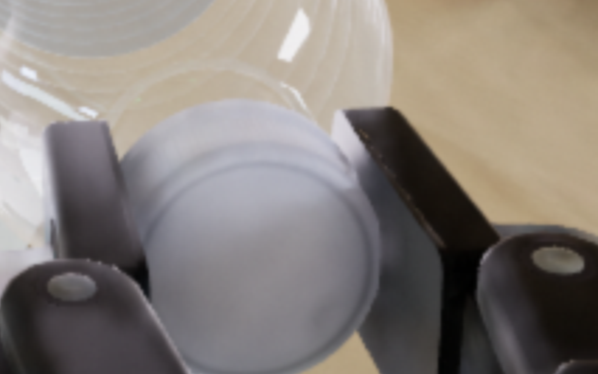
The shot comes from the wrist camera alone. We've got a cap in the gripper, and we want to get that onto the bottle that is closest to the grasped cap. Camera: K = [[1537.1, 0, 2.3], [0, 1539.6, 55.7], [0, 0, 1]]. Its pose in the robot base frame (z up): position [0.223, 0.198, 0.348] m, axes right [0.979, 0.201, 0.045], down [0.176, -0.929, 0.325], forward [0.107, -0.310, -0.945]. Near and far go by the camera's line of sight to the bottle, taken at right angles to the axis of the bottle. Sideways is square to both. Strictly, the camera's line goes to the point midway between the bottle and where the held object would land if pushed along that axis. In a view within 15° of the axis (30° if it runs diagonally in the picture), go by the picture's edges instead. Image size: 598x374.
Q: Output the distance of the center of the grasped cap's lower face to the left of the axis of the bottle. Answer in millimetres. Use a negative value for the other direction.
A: -0.1

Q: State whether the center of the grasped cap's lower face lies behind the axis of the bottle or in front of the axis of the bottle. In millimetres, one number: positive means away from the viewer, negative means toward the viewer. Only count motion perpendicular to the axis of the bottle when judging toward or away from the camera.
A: -0.1

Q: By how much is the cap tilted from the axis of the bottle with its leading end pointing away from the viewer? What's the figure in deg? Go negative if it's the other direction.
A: 1

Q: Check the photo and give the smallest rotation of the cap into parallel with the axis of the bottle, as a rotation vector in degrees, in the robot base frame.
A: [1, 0, 0]

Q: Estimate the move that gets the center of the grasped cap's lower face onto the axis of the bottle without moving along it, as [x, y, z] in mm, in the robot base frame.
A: [0.0, -0.1, 0.0]

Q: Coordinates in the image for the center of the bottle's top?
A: (208, 174)

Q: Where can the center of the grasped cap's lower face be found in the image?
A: (229, 223)

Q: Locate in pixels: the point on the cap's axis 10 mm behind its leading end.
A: (248, 263)

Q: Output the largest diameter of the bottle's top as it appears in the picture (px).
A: 240

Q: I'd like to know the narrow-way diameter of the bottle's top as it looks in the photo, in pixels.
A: 216

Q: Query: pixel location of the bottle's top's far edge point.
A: (250, 272)

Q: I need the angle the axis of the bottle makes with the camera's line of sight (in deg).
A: 25

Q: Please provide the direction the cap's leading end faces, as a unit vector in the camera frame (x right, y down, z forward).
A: [-0.05, -0.31, 0.95]

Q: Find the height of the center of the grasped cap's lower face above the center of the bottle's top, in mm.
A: 13.4

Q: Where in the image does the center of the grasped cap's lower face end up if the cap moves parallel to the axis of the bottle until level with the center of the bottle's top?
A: (208, 173)
